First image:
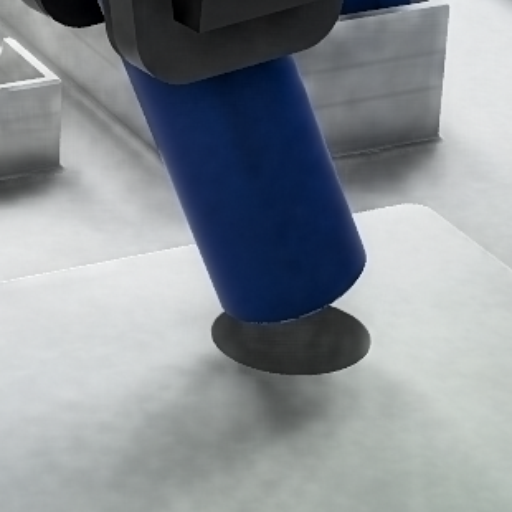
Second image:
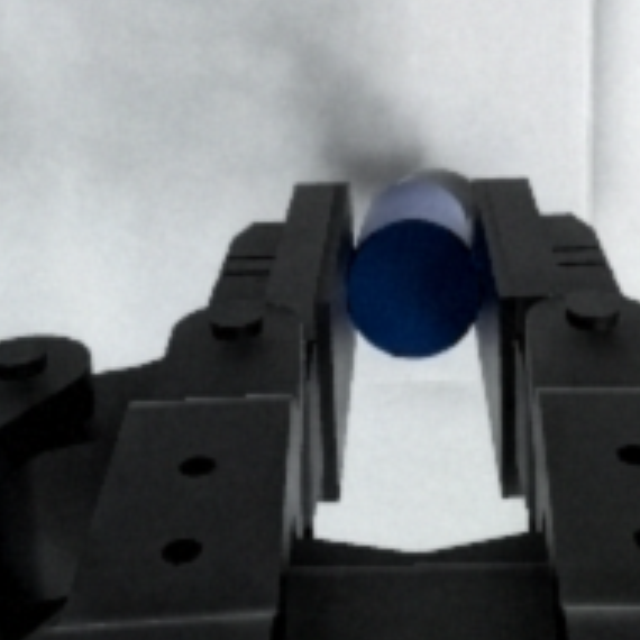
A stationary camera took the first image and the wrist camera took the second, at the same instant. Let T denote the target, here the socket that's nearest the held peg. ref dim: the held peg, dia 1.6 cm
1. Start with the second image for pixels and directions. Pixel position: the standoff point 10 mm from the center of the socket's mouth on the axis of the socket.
(430, 248)

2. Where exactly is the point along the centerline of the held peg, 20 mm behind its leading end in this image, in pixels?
(414, 251)

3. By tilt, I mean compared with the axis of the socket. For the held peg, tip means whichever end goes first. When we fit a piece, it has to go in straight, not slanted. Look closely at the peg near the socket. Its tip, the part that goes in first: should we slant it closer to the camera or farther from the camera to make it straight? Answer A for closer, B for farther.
A

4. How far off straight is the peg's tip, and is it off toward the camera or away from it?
22°, away from the camera

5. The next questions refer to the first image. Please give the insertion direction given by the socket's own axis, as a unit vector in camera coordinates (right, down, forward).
[-0.02, 0.92, 0.40]

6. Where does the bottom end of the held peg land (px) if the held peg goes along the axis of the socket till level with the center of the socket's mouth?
(289, 348)

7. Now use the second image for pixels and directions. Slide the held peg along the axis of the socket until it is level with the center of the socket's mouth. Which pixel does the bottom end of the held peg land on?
(420, 207)

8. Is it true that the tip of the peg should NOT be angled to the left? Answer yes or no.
yes

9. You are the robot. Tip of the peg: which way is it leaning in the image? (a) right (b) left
b

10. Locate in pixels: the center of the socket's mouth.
(436, 217)

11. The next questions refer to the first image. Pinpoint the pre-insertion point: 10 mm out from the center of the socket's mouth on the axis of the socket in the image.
(296, 251)

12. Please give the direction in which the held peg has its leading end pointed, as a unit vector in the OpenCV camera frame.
[0.35, 0.83, 0.43]

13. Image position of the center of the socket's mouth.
(290, 334)

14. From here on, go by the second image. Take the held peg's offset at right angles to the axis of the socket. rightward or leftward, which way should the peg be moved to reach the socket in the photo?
rightward

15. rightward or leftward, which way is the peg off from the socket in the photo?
leftward

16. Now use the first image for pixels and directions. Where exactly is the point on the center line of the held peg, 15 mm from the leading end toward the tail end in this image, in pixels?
(247, 161)

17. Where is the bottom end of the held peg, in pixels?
(293, 280)

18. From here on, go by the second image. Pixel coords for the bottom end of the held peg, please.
(415, 232)

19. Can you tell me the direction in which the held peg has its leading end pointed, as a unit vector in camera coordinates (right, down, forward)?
[0.01, 0.03, 1.00]

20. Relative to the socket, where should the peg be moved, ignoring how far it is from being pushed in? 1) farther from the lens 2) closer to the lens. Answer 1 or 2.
1

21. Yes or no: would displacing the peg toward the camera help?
No

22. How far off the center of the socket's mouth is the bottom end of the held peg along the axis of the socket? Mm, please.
8.1 mm

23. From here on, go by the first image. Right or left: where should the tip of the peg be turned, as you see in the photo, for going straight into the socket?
left

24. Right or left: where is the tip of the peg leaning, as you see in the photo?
right
